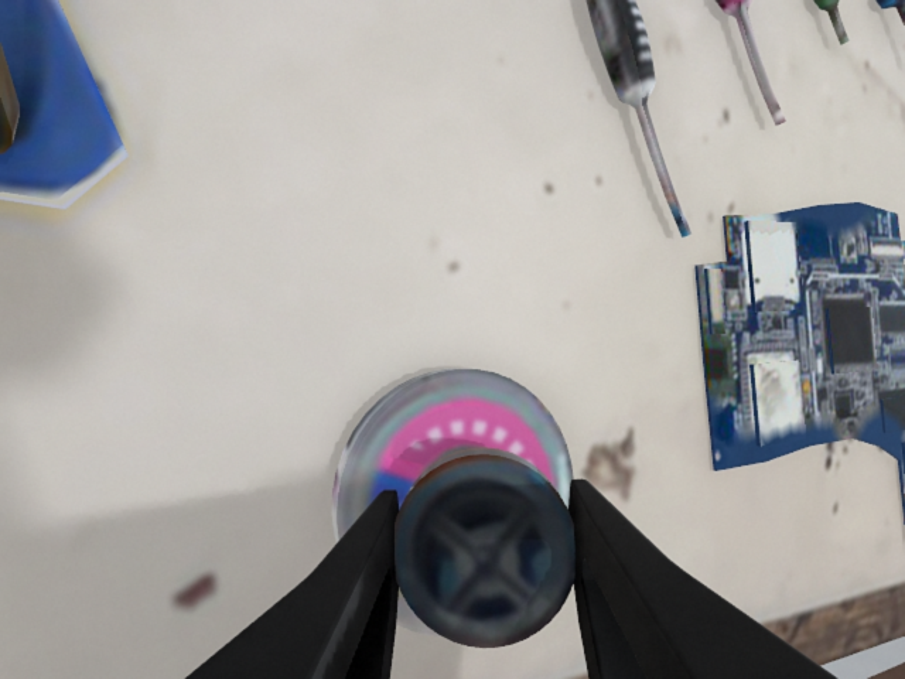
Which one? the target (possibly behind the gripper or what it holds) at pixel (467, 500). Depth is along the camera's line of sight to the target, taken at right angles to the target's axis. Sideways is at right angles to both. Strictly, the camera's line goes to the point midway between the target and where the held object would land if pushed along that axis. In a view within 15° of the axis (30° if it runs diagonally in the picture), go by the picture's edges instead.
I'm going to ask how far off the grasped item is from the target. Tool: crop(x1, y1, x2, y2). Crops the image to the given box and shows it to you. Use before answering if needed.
crop(270, 159, 790, 679)
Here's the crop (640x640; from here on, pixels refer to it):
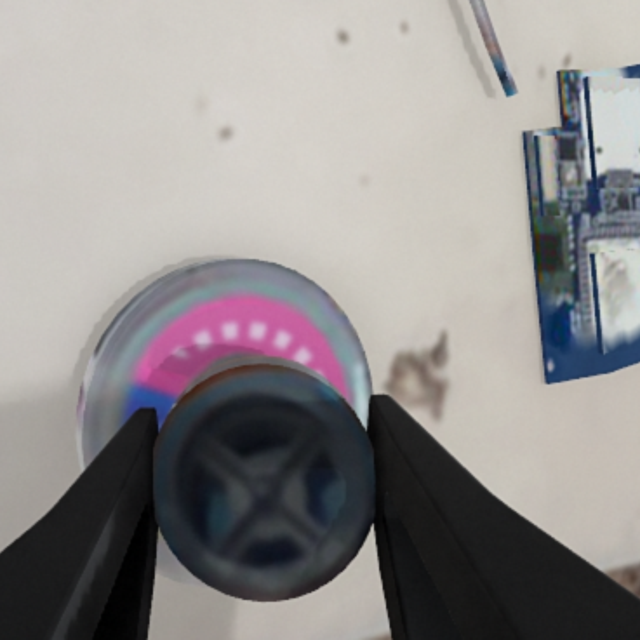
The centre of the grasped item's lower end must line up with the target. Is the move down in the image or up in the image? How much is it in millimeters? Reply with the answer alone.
Up, 4.6 mm
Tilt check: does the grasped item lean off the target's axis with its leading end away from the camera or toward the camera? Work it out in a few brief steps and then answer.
Leading end at [262, 464]
10 mm back along its center line: [263, 484]
If it were straight, that would be at [289, 481]
The difference has a component of 19.0 px toward the camera
At about 5.74 px/mm, that's 19.0 / 5.74 = 3.3 mm
Its tail end leans asin(3.3 / 10) = 19° that way, so its leading end points away from the camera
Answer: Away
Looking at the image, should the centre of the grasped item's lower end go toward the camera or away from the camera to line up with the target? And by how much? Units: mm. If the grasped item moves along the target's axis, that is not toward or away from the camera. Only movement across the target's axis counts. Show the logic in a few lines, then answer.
Leading end at [262, 464], target at [242, 420]
Gap along the axis ≈ 8.1 mm
Pushed straight on, it lands at [243, 452]
Its miss has a component of 16.3 px away from the camera
Scale that way ≈ 5.06 px/mm
Offset = 16.3 / 5.06 = 3.2 mm
Answer: Toward, 3.2 mm
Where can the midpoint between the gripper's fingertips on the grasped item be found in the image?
[261, 431]
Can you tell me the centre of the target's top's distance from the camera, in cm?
12.9 cm
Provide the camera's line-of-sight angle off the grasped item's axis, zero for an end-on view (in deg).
17°
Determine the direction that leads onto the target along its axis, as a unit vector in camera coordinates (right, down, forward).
[-0.37, 0.05, 0.93]
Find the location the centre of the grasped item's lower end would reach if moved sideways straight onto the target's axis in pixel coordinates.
[260, 430]
